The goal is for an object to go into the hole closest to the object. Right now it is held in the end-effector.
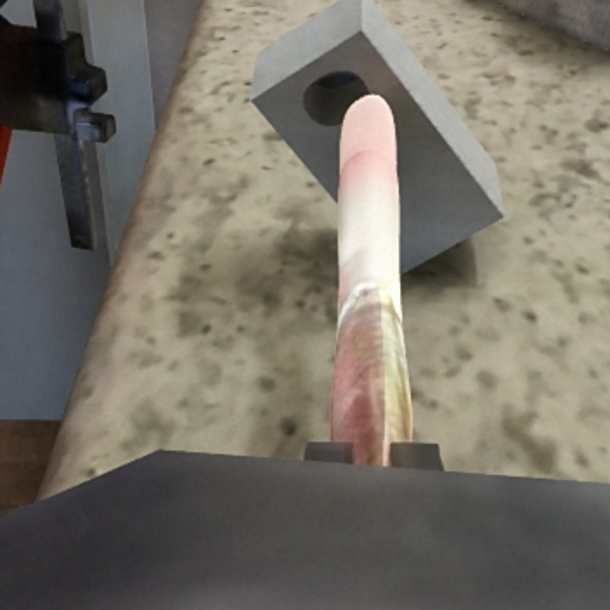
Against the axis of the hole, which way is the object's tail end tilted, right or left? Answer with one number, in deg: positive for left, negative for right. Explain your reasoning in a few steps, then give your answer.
Leading end at (367, 105)
50 mm back along its center line: (367, 236)
If it were straight, that would be at (368, 232)
The difference has a component of 0.9 px left
At about 5.38 px/mm, that's 0.9 / 5.38 = 0.2 mm
Its tail end leans asin(0.2 / 50) = 0° that way
Answer: 0
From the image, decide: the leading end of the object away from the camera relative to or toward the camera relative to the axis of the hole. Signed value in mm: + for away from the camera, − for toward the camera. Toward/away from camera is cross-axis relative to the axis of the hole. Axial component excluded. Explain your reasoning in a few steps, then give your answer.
Leading end at (367, 105), hole at (335, 98)
Gap along the axis ≈ 1.2 mm
Pushed straight in, it lands at (367, 103)
Its miss has a component of 4.0 px away from the camera
Scale that way ≈ 3.97 px/mm
Offset = 4.0 / 3.97 = 1.0 mm
Answer: +1.0
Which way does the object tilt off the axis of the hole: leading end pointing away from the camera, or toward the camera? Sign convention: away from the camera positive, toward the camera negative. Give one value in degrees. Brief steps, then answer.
Leading end at (367, 105)
50 mm back along its center line: (367, 236)
If it were straight, that would be at (368, 232)
The difference has a component of 3.9 px away from the camera
At about 4.46 px/mm, that's 3.9 / 4.46 = 0.9 mm
Its tail end leans asin(0.9 / 50) = 1° that way, so its leading end points toward the camera
Answer: -1
